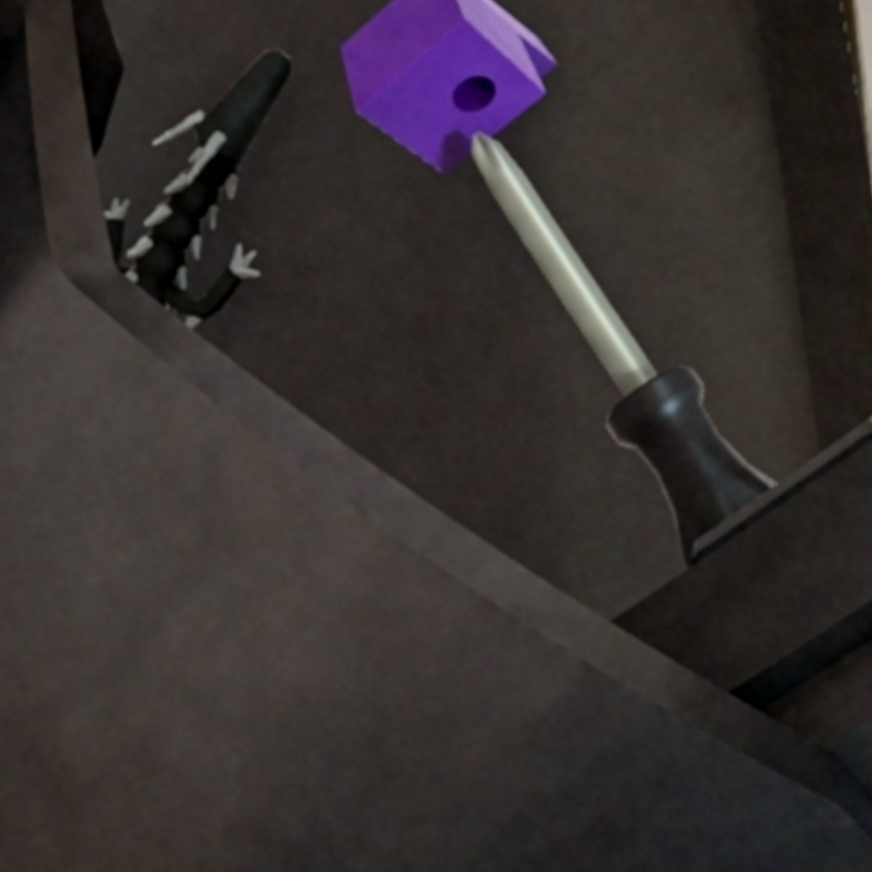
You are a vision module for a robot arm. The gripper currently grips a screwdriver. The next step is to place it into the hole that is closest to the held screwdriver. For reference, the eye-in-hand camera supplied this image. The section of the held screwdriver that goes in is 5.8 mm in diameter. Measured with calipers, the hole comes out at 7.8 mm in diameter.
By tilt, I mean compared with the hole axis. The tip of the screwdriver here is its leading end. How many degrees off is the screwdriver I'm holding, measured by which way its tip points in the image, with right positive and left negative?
-9.8°
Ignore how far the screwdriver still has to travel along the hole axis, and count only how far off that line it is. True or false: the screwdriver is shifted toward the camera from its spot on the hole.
False
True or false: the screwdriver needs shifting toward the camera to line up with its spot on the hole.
True
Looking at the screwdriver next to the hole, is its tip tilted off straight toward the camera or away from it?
Its tip is tilted off toward the camera.
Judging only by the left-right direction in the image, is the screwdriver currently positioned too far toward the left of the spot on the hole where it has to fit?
Yes
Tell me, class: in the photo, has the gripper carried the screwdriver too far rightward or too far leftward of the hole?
It has carried it too far leftward.
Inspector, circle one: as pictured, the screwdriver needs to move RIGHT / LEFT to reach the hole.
Right
